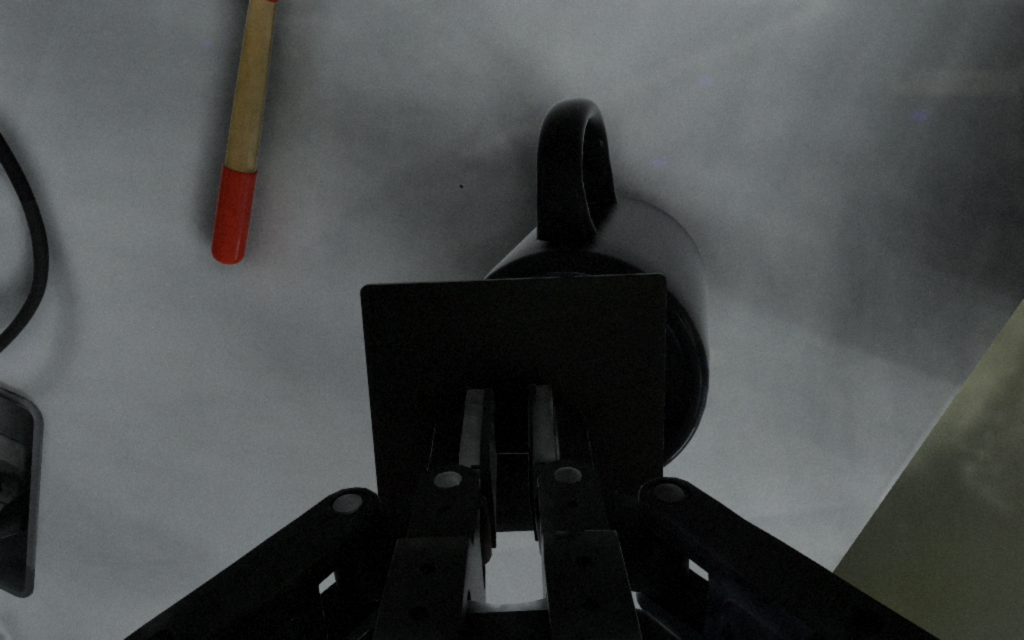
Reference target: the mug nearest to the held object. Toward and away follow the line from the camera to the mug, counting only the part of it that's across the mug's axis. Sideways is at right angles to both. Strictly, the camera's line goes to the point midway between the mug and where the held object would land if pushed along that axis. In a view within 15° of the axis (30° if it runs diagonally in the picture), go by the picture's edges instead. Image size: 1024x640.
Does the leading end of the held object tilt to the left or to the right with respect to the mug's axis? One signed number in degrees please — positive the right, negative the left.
-12
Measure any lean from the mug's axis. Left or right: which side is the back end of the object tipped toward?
Right
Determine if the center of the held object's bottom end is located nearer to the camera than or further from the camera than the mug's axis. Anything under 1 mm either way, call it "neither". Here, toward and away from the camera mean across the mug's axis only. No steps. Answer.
neither
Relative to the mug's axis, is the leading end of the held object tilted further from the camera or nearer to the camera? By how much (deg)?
further, 12 degrees
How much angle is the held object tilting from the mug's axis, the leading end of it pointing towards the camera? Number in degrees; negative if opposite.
-12
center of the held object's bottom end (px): (518, 419)
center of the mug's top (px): (571, 380)
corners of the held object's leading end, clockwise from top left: (360, 283), (665, 272), (660, 541), (384, 552)
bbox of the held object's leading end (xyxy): [360, 272, 665, 552]
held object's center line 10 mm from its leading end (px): (519, 434)
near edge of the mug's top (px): (625, 268)
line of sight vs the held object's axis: 22 degrees
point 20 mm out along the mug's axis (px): (559, 409)
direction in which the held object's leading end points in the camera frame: [-0.02, -0.25, 0.97]
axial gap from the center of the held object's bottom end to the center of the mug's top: 35.6 mm
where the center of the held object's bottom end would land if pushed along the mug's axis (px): (545, 366)
